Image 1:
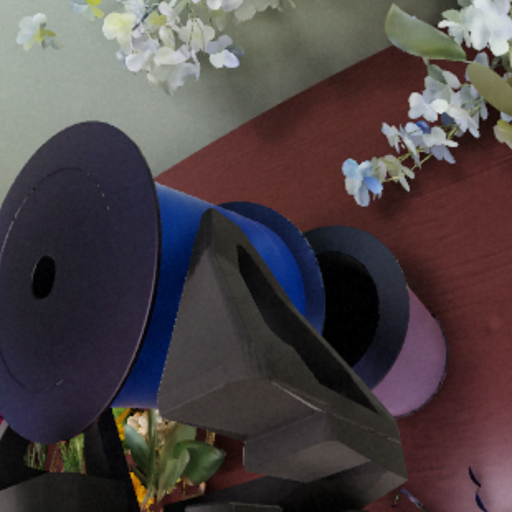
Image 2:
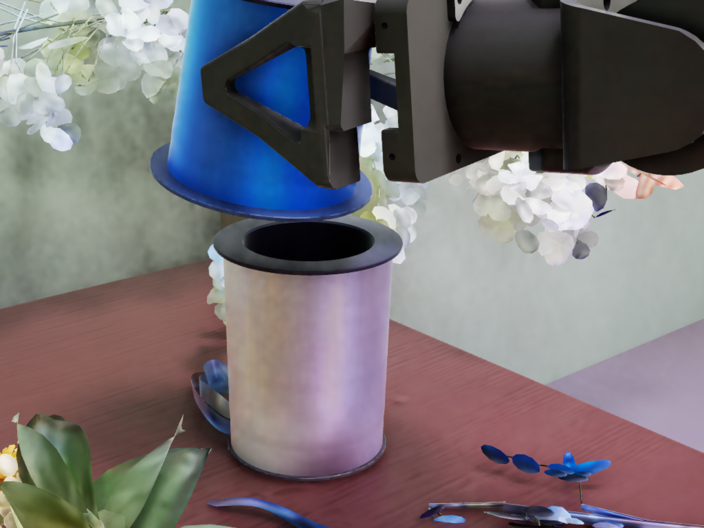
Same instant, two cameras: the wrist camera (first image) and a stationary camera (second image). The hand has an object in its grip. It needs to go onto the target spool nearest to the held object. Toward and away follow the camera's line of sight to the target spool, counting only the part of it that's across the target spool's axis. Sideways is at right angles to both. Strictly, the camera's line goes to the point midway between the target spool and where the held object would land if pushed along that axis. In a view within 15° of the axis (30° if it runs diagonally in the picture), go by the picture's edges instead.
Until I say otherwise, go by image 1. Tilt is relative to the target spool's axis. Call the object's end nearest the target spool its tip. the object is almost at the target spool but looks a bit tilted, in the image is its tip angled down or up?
its tip is angled up.
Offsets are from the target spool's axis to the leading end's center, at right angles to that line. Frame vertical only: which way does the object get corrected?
Toward the top
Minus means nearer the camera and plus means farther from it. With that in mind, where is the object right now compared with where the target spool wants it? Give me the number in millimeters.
+22.2 mm
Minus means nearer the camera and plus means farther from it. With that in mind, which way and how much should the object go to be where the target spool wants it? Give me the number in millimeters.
-22.2 mm
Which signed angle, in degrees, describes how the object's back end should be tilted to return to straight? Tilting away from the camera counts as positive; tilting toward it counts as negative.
+7°
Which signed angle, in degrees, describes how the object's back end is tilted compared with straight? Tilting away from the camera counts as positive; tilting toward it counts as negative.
-7°
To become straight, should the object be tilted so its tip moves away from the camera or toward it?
It should be tilted so its tip moves toward the camera.
